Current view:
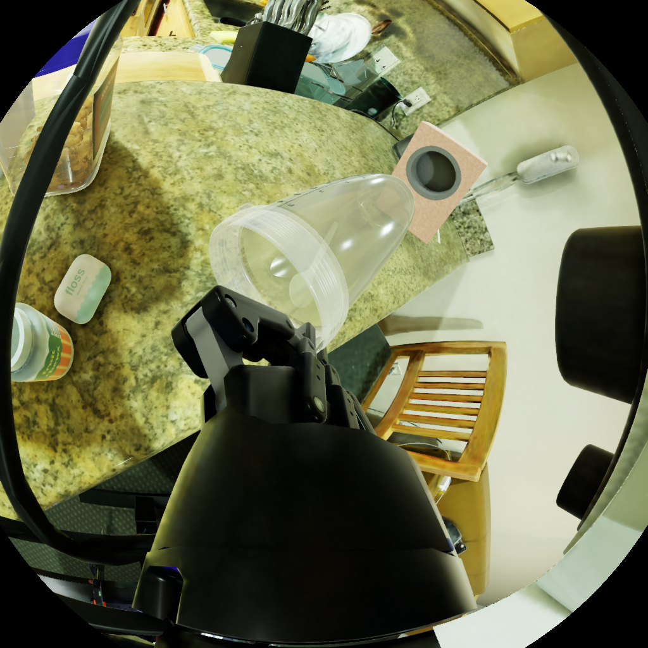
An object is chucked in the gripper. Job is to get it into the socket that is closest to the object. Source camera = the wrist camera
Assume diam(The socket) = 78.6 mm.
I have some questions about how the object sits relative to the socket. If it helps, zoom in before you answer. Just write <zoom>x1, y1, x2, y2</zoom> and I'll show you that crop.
<zoom>180, 110, 480, 410</zoom>
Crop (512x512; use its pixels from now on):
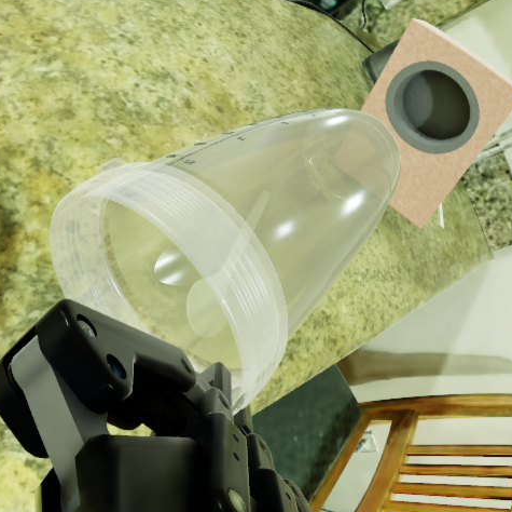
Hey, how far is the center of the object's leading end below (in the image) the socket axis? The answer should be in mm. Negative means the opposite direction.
8.2
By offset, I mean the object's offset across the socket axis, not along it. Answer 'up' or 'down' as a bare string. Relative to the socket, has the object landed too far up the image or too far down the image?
down
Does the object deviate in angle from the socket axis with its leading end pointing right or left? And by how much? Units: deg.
right, 1°
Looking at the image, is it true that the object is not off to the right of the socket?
Yes
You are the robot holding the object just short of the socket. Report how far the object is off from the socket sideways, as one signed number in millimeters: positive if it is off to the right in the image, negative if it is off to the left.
-6.0 mm
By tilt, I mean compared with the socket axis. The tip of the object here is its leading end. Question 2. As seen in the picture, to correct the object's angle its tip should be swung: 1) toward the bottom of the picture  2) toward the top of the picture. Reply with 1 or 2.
1
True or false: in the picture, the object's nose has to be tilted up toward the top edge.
False
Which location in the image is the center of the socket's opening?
[431, 108]
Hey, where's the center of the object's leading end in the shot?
[354, 156]
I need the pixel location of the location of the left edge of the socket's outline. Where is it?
[393, 98]
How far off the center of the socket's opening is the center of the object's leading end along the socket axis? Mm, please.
Unclear from this far: roughly 160 to 209 mm. A closer look would help.
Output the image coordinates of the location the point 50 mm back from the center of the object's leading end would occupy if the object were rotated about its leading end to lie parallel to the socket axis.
[320, 178]
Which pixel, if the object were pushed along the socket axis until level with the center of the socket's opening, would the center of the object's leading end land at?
[424, 114]
